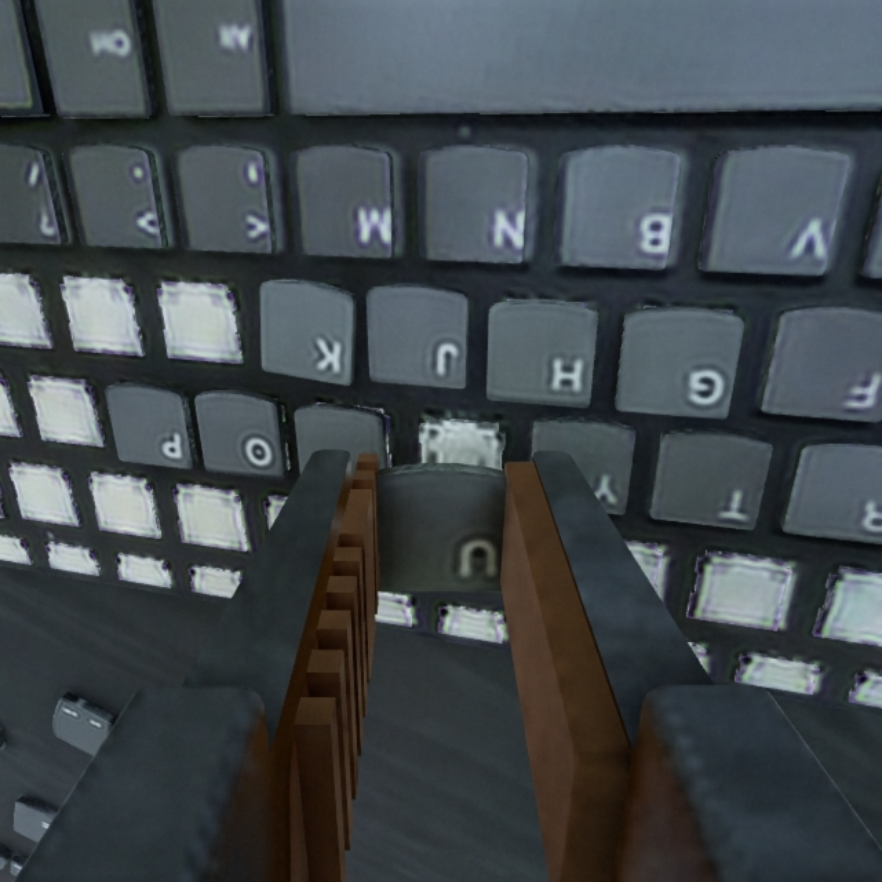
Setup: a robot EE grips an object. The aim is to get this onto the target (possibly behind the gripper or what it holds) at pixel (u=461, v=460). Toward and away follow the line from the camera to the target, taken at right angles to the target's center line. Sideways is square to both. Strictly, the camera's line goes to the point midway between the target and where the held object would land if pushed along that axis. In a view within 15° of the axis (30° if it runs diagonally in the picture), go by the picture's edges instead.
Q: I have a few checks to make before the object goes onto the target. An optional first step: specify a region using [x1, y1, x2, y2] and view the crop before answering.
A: [290, 170, 740, 620]
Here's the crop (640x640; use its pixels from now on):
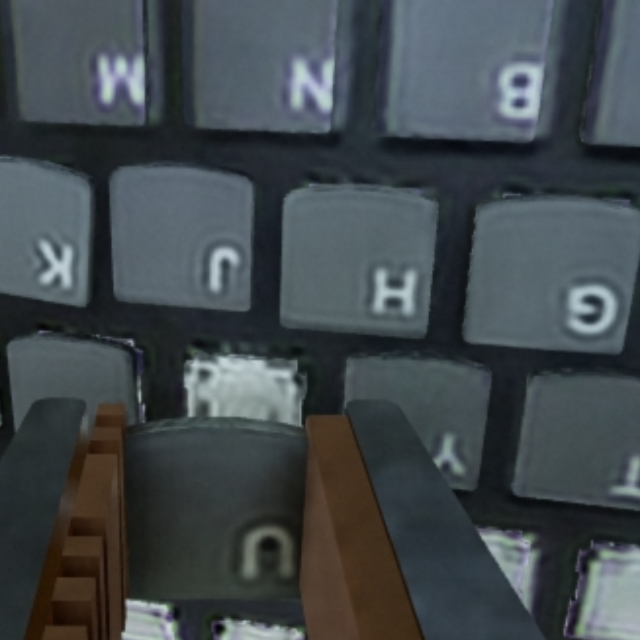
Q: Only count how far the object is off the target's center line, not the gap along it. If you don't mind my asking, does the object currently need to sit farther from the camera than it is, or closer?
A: farther
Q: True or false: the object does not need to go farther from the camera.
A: False
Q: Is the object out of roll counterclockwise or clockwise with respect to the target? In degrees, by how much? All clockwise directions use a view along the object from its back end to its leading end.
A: clockwise, 1°
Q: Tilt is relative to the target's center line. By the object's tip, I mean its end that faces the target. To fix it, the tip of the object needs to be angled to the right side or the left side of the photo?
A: It needs to be angled to the right side.
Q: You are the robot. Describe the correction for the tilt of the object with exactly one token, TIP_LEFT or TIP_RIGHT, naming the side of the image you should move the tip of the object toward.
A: TIP_RIGHT
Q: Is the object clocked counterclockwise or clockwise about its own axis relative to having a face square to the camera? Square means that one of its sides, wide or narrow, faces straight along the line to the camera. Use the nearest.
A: clockwise
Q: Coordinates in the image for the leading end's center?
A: (214, 504)
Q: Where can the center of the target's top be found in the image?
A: (243, 413)
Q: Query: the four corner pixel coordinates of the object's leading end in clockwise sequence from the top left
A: (113, 415), (319, 417), (307, 586), (118, 585)
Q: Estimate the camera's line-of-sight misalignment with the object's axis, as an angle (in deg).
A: 32°
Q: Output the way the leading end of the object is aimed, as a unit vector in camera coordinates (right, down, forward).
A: [-0.02, -0.41, 0.91]
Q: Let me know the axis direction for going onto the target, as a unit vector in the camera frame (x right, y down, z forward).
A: [0.24, -0.39, 0.89]
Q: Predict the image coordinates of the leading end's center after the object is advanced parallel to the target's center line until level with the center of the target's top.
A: (287, 351)
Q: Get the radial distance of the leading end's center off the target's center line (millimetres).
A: 9.4 mm
